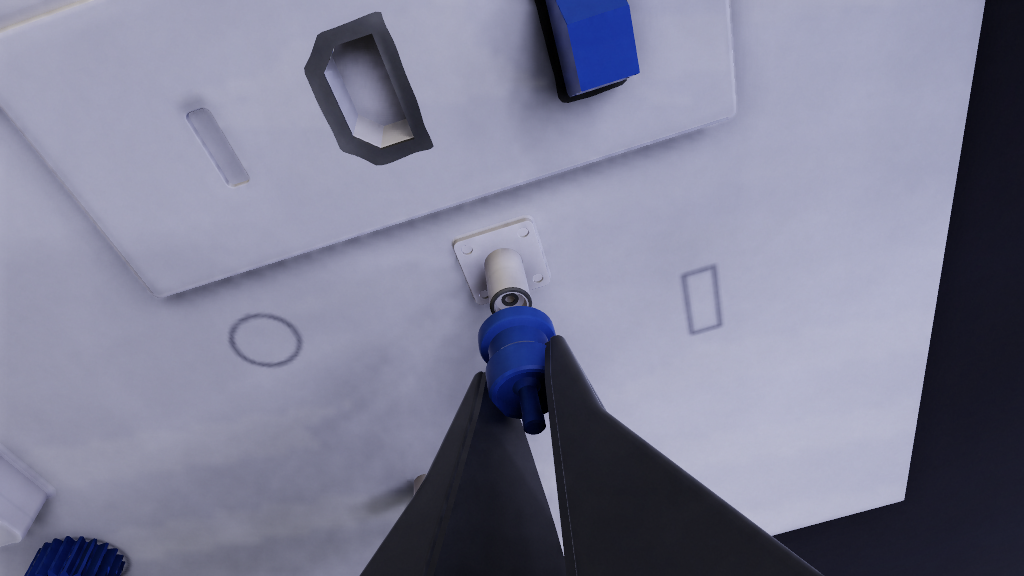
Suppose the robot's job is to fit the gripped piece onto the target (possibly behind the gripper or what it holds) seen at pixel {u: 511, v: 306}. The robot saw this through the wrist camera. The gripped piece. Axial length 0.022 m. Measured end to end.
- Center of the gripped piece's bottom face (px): (515, 333)
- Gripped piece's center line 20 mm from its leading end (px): (533, 419)
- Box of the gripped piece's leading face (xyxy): [477, 304, 553, 360]
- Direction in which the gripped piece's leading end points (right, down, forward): [-0.13, -0.62, 0.78]
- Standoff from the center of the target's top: 10.7 mm
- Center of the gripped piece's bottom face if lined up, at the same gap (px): (518, 341)
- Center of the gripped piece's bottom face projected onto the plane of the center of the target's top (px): (509, 298)

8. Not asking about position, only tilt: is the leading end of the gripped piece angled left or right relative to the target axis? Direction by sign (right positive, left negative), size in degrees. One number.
0

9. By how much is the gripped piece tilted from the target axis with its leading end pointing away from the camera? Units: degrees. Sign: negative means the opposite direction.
-3

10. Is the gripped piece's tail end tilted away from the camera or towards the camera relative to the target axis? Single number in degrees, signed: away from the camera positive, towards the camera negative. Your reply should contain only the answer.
3

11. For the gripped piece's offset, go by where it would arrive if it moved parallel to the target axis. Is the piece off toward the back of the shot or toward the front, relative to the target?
Toward the front

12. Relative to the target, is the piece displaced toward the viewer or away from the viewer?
Toward the viewer
